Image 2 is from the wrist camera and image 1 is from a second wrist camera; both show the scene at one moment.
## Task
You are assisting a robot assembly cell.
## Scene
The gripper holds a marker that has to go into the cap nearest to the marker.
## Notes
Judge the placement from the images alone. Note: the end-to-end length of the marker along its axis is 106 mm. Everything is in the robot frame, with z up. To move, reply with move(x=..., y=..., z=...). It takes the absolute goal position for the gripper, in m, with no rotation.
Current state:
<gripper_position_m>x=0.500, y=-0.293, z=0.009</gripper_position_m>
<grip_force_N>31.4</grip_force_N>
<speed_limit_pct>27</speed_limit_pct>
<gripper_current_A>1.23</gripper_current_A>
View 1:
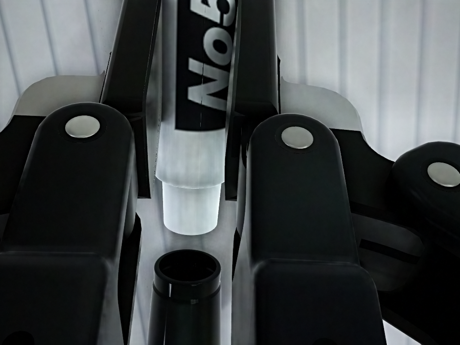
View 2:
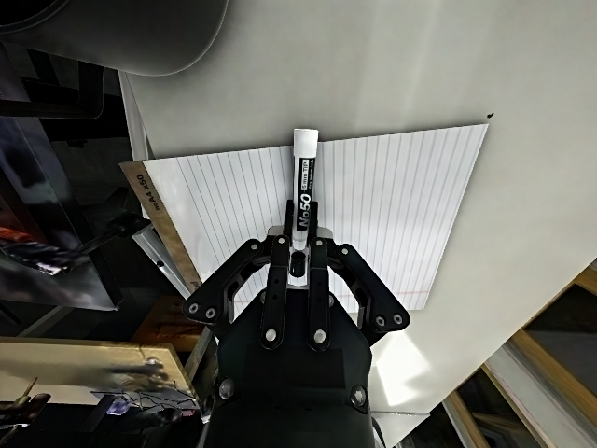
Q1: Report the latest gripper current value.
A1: 1.23 A
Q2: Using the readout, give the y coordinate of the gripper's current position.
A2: -0.293
